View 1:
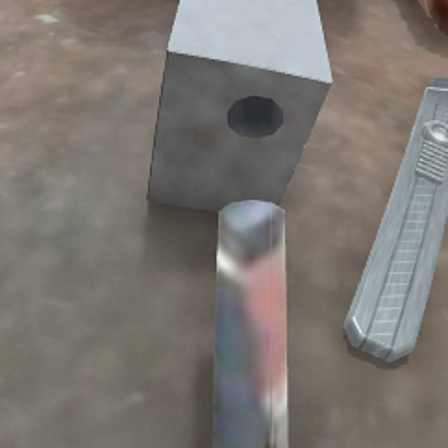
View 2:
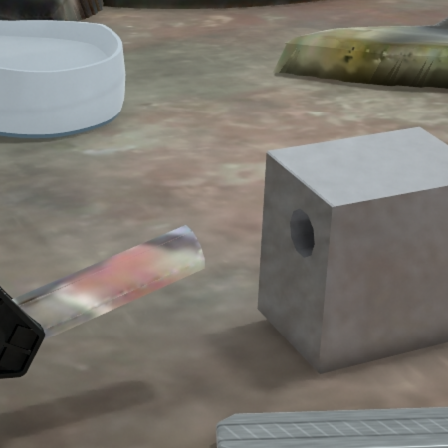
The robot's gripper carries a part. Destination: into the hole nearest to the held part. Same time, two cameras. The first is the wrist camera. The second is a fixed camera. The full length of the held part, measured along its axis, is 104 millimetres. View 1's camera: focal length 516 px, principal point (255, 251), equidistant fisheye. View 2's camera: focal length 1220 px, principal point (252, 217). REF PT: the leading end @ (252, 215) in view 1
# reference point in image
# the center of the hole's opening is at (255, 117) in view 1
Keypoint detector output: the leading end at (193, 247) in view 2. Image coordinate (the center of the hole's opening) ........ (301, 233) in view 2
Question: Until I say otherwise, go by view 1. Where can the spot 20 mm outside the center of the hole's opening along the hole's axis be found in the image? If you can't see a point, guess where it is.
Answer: (254, 172)

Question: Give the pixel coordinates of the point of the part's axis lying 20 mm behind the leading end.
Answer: (251, 305)

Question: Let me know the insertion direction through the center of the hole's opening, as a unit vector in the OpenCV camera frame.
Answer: [0.00, -0.81, 0.59]

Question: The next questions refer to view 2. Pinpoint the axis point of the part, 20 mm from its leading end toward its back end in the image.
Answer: (130, 274)

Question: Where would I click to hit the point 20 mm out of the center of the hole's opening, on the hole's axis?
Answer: (241, 244)

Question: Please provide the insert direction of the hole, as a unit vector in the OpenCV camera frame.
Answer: [0.89, -0.16, 0.42]

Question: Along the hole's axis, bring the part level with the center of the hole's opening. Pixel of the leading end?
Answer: (300, 227)

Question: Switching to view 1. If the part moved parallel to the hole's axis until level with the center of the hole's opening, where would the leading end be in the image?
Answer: (253, 112)

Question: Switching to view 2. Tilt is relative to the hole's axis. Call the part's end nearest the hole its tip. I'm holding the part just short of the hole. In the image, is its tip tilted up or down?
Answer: Up

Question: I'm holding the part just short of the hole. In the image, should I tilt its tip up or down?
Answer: Down

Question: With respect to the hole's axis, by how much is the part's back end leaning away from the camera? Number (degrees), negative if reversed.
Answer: +4

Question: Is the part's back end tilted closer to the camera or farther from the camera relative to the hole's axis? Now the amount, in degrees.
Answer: 4° farther

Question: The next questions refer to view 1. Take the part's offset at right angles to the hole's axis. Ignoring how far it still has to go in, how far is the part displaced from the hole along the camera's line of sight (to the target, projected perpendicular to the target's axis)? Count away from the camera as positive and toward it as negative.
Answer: -2 mm
